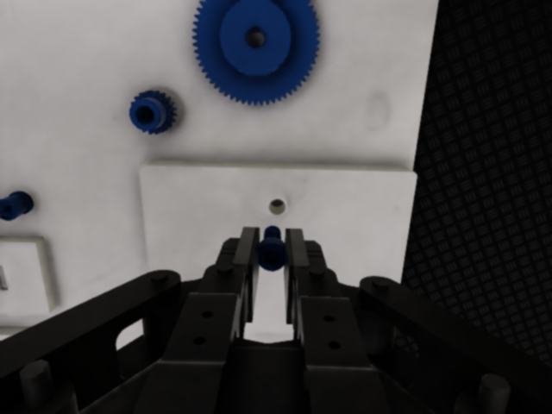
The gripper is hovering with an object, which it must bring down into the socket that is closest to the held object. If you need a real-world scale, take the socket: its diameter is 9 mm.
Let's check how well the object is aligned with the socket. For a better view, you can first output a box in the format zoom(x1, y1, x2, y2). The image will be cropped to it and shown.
zoom(230, 170, 330, 270)
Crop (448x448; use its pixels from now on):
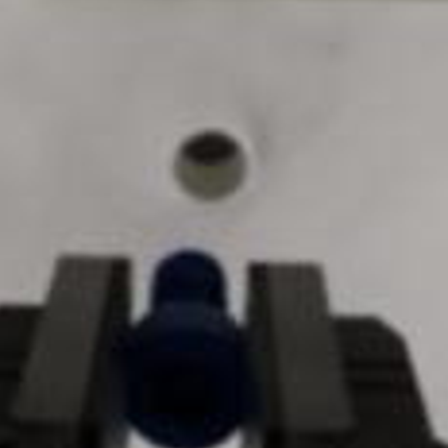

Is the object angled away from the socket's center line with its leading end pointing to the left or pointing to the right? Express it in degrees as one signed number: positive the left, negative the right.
0

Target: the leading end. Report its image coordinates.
[188, 282]

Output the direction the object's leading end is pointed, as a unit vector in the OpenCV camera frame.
[0.00, -0.29, 0.96]

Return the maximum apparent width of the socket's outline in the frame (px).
73

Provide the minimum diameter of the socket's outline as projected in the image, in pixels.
68

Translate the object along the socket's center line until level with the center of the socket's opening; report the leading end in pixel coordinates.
[188, 180]

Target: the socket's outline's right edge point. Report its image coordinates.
[246, 166]

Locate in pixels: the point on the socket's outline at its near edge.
[209, 132]

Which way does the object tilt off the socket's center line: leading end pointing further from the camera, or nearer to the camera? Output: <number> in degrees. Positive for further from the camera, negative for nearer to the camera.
2

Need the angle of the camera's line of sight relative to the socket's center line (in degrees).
19

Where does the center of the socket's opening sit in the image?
[210, 166]

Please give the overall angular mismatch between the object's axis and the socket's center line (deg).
2
